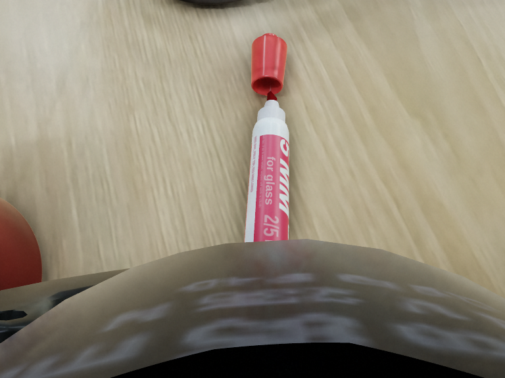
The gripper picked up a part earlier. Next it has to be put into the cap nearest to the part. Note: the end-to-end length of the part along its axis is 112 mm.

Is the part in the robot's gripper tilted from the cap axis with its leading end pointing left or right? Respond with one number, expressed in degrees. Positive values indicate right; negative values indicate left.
-1
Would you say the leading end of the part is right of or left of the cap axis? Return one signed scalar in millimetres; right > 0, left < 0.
+2.1
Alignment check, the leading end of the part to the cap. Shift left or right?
Left
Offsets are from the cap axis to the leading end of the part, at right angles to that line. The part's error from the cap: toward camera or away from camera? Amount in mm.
Away from camera, 2.8 mm.
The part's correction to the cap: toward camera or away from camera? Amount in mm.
Toward camera, 2.8 mm.
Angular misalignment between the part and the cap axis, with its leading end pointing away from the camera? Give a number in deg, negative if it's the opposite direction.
+6
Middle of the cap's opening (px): [266, 86]
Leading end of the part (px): [270, 93]
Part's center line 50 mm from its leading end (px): [267, 182]
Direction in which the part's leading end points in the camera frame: [0.05, -0.86, 0.51]
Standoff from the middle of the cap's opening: 1.8 mm
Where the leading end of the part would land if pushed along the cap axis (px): [271, 90]
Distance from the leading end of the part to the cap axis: 3.5 mm
